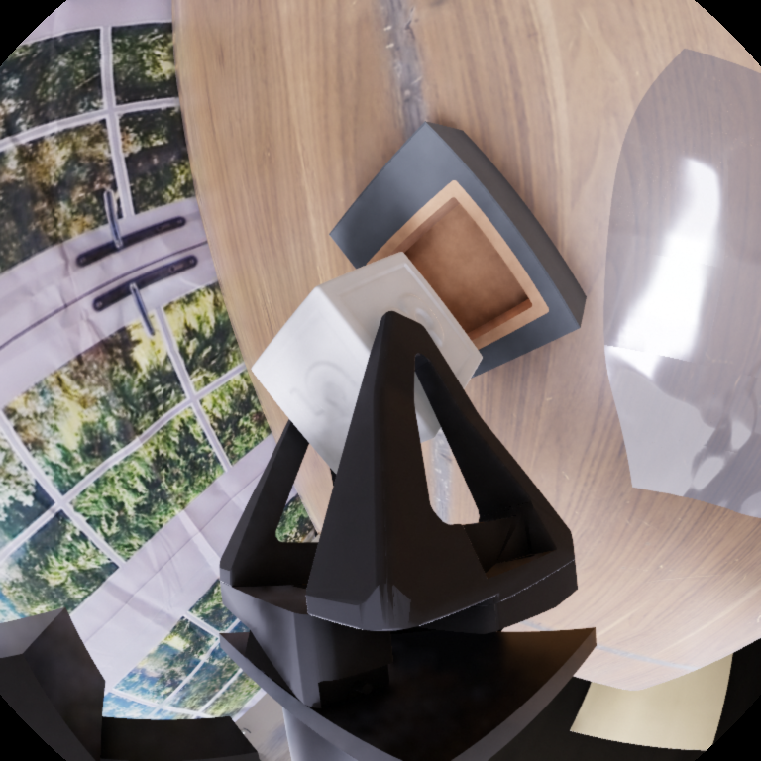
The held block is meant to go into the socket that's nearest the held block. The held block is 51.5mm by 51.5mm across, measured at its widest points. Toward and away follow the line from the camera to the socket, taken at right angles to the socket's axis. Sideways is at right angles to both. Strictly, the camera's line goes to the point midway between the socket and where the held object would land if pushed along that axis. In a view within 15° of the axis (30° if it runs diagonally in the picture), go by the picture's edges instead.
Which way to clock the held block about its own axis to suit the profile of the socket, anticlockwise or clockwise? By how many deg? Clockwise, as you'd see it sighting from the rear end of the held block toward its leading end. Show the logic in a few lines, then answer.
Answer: Across its leading end, its midline runs from x=363, y=287 to x=437, y=382
Matched to the socket, that would run from x=364, y=286 to x=436, y=383
So it's rolled about 1° anticlockwise
=> clockwise, 1 degree

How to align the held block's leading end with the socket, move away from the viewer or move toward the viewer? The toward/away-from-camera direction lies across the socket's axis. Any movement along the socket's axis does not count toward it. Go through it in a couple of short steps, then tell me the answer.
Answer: Leading end at x=400, y=335, socket at x=448, y=282
Gap along the axis ≈ 31.3 mm
Pushed straight in, it lands at x=434, y=308
Its miss has a component of 26.5 px away from the viewer
Scale that way ≈ 1.76 px/mm
Offset = 26.5 / 1.76 = 15.1 mm
=> toward

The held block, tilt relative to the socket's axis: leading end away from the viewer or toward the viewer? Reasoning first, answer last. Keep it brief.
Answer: Leading end at x=400, y=335
50 mm back along its center line: x=328, y=397
If it were straight, that would be at x=318, y=400
The difference has a component of 9.1 px toward the viewer
At about 1.62 px/mm, that's 9.1 / 1.62 = 5.6 mm
Its rear end leans asin(5.6 / 50) = 6° that way, so its leading end points away from the viewer
=> away

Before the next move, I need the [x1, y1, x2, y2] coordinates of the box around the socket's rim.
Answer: [376, 194, 534, 356]

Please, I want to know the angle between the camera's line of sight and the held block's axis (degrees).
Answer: 36 degrees

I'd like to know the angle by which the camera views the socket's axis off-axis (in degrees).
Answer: 30 degrees

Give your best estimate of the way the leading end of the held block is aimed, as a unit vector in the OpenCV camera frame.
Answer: [0.49, -0.48, 0.73]

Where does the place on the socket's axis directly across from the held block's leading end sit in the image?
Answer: x=415, y=306

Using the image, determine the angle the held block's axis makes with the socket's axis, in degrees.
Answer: 7 degrees
